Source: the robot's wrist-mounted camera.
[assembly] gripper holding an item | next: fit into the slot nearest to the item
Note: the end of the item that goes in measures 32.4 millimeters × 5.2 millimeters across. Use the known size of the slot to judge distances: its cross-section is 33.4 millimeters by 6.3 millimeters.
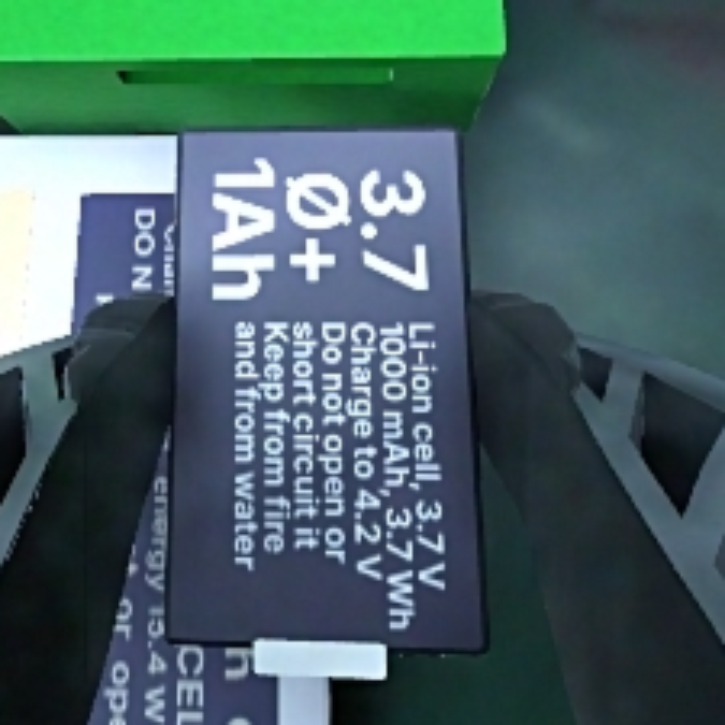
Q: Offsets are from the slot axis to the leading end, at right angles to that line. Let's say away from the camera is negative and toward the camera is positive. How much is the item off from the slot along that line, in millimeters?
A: +5 mm

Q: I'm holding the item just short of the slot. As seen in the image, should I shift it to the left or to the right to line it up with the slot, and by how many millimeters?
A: To the left, 8 mm

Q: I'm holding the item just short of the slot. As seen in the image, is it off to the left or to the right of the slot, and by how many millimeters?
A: To the right, 8 mm

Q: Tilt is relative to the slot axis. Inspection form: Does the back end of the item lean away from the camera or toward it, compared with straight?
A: The back end leans 4.4° away from the camera.
